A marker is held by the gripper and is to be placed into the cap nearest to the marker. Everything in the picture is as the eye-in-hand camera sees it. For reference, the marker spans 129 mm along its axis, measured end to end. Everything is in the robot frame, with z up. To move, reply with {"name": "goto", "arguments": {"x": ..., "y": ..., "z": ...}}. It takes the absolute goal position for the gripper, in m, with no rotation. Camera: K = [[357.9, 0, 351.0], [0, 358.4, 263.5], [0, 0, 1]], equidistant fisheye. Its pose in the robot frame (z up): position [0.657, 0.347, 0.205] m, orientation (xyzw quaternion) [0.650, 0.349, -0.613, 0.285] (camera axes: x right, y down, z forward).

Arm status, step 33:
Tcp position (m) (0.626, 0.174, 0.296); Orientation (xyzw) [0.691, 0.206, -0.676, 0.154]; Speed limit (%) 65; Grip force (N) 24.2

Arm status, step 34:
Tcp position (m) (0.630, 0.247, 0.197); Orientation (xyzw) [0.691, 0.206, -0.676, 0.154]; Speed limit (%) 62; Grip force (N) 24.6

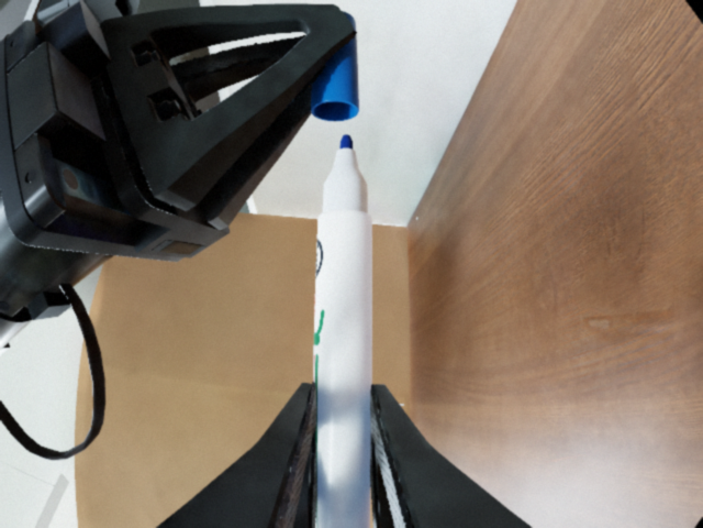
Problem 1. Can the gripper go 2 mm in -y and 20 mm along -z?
{"name": "goto", "arguments": {"x": 0.630, "y": 0.245, "z": 0.177}}
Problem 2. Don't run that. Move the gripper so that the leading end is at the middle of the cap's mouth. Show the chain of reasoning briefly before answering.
Now at (0.630, 0.247, 0.197)
Move by (-0.007, 0.004, 0.004)
x: 0.630 - 0.007 = 0.623
y: 0.247 + 0.004 = 0.251
z: 0.197 + 0.004 = 0.201
=> {"name": "goto", "arguments": {"x": 0.623, "y": 0.251, "z": 0.201}}
